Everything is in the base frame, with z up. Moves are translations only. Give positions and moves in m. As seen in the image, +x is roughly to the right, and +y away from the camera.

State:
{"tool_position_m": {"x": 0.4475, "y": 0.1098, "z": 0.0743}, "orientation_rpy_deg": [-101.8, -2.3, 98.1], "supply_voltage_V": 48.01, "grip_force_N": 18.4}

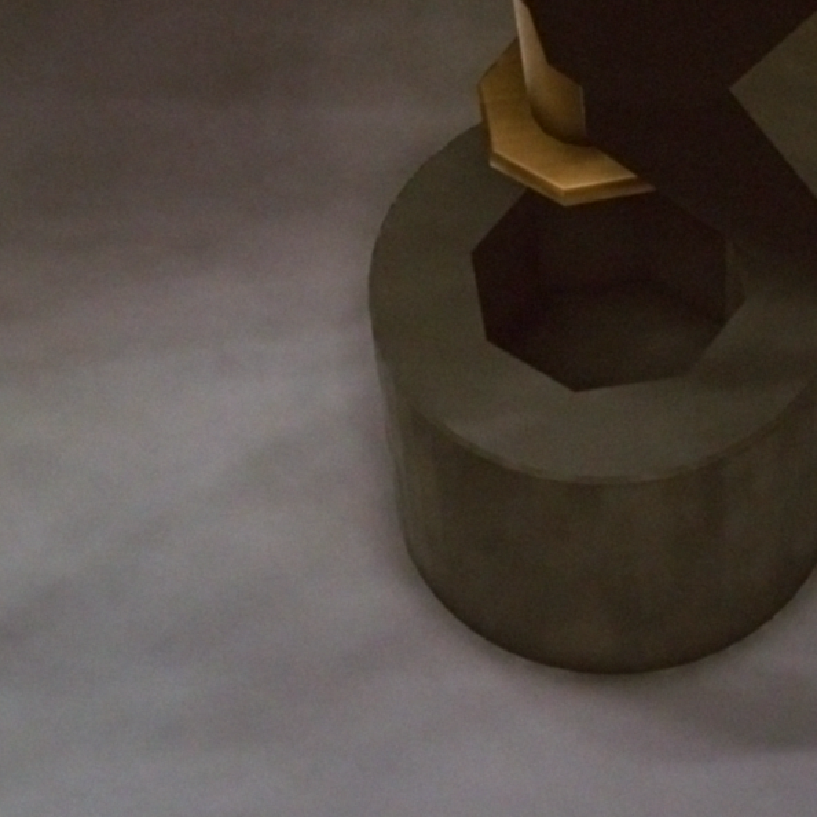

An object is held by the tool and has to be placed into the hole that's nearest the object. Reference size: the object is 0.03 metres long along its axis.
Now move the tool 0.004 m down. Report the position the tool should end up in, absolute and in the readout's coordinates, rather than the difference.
{"x": 0.4475, "y": 0.1098, "z": 0.0703}
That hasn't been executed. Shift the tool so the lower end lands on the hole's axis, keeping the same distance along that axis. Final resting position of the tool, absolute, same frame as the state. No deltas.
{"x": 0.4481, "y": 0.1073, "z": 0.0743}
